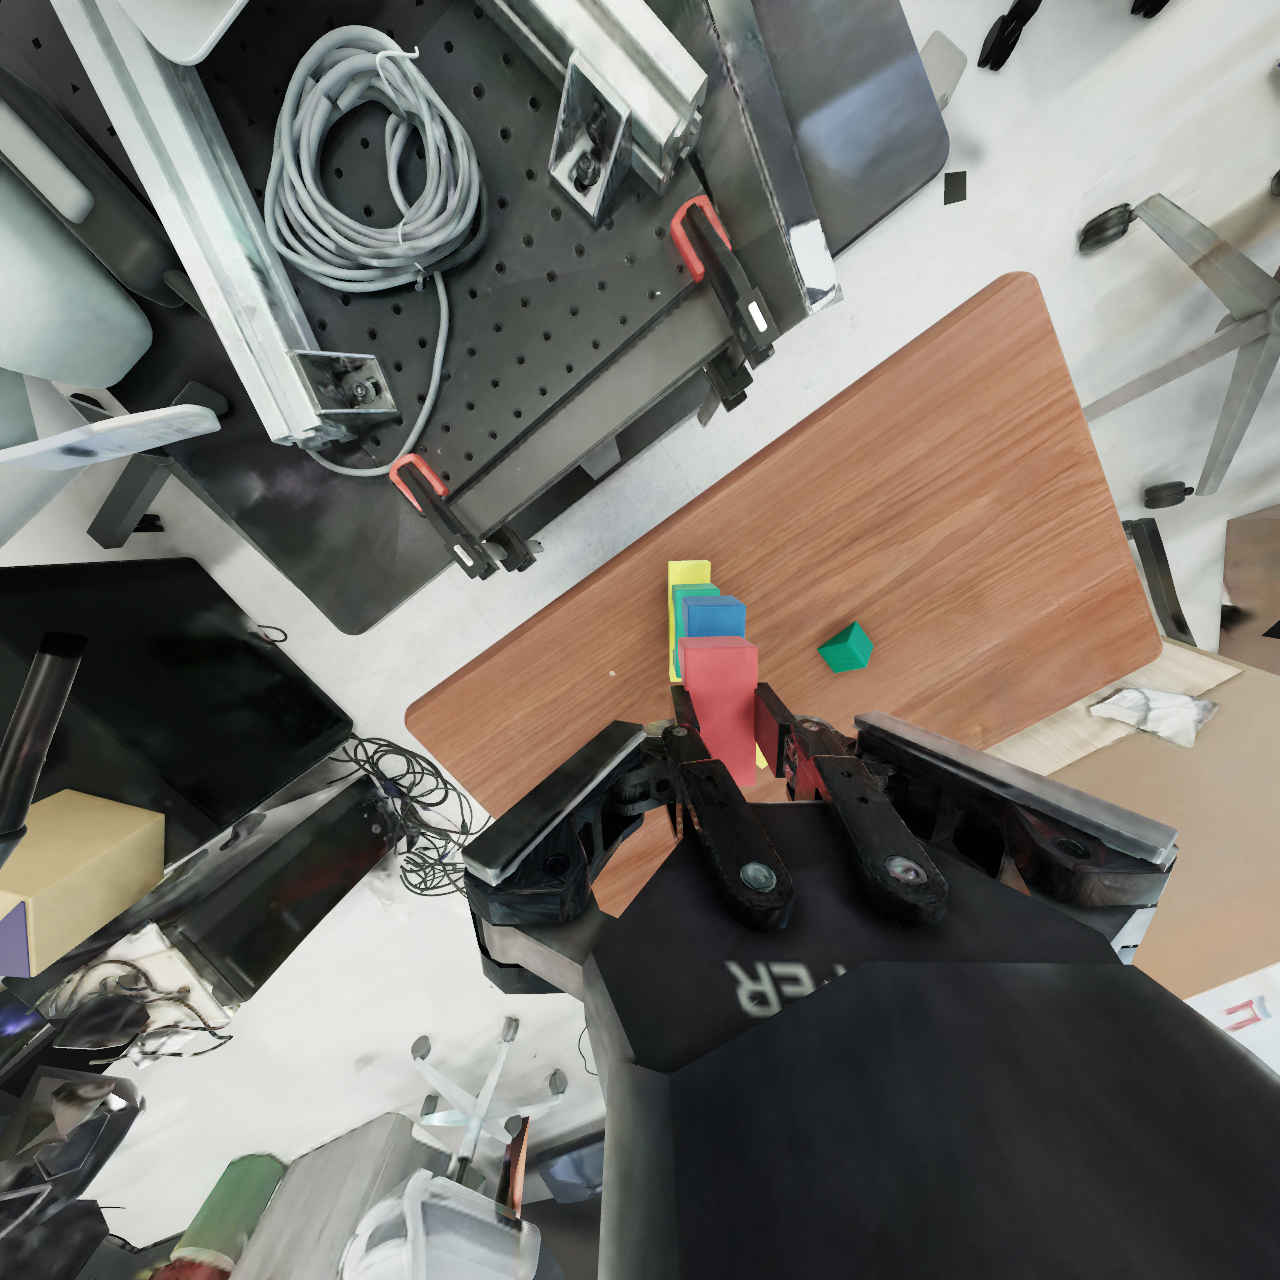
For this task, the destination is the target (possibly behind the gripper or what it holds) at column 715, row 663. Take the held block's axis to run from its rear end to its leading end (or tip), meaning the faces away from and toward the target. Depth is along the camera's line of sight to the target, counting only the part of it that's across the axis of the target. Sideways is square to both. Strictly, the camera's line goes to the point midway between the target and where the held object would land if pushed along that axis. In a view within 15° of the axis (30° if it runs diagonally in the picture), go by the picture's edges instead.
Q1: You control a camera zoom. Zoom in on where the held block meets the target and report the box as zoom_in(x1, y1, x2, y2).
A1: zoom_in(570, 570, 850, 850)
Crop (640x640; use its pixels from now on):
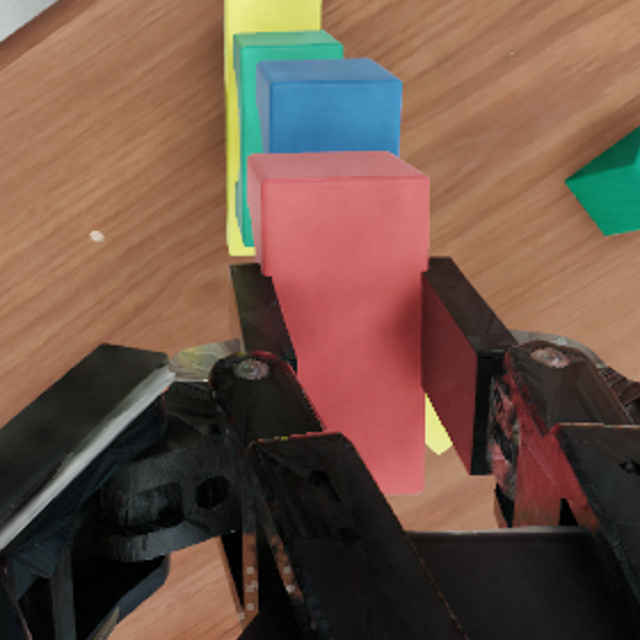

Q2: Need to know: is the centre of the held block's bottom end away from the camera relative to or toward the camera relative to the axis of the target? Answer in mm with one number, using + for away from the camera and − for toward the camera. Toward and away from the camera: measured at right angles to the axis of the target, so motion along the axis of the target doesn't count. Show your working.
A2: Leading end at [318, 291], target at [333, 214]
Gap along the axis ≈ 14.3 mm
Pushed straight on, it lands at [307, 265]
Its miss has a component of 35.4 px away from the camera
Scale that way ≈ 4.13 px/mm
Offset = 35.4 / 4.13 = 8.6 mm
So: 8.6

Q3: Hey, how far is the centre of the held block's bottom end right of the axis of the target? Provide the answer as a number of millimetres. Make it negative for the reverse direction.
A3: -10.2

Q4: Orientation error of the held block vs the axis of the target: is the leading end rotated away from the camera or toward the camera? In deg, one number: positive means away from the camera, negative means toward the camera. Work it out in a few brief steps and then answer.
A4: If it were straight, the held block would be seen about 26° from end-on
It's seen about 20° from end-on
Its rear end leans 26 - 20 = 6° toward the camera, so its leading end points away from the camera
So: 6
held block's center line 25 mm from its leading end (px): [340, 334]
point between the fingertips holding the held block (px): [335, 307]
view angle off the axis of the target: 22°
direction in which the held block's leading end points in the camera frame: [0.01, -0.16, 0.99]
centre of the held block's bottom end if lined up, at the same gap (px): [346, 237]
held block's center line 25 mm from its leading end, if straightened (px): [341, 348]
